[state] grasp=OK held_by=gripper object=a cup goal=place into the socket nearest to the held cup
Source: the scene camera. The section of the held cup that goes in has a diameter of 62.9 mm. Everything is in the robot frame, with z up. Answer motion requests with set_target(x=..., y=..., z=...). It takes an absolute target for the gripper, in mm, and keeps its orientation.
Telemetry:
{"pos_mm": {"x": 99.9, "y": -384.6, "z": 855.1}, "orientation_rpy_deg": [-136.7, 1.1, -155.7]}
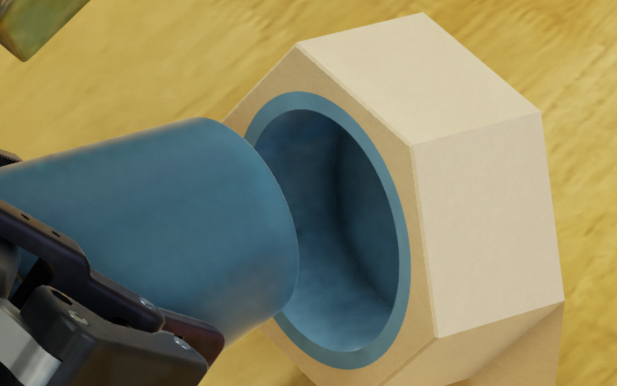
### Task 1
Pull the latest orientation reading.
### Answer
[-136.7, 1.1, -155.7]
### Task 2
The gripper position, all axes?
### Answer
{"x": 99.9, "y": -384.6, "z": 855.1}
